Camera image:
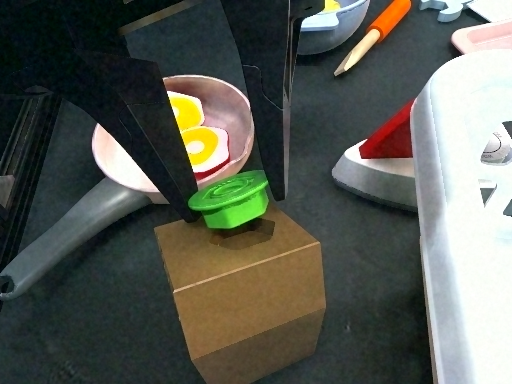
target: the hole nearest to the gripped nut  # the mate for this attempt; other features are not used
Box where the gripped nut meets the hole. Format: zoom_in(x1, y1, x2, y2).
zoom_in(200, 150, 310, 260)
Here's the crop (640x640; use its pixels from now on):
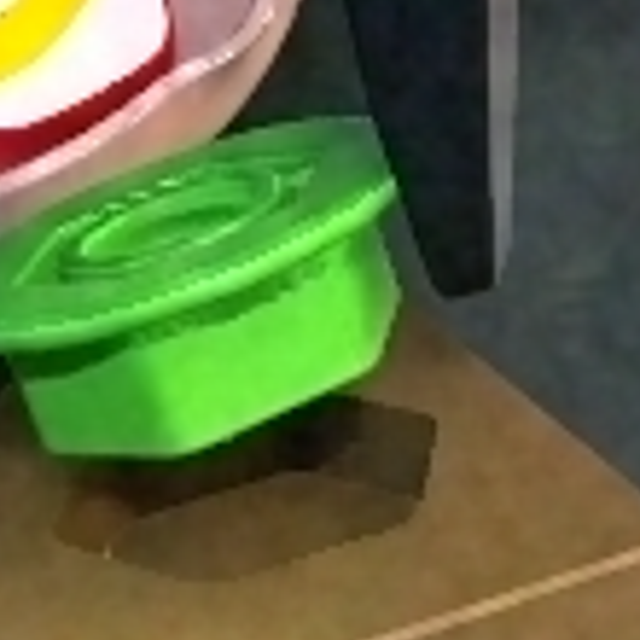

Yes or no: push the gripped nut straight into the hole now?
No. Swing the gripped nut's back end 10 degrees right and 6 degrees toward the camera, pivoting on its leading end. Move the gripped nut 1.7 mm toward the camera. Then push it straight in.

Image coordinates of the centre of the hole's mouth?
(249, 476)

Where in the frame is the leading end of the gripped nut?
(227, 374)

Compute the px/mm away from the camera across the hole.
6.6

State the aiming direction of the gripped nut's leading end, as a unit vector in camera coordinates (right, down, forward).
[0.32, 0.91, 0.28]

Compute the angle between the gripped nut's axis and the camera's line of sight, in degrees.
72 degrees

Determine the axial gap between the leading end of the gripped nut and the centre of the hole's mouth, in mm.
7.2 mm

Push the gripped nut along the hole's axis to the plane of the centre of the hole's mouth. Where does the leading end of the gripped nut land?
(243, 465)
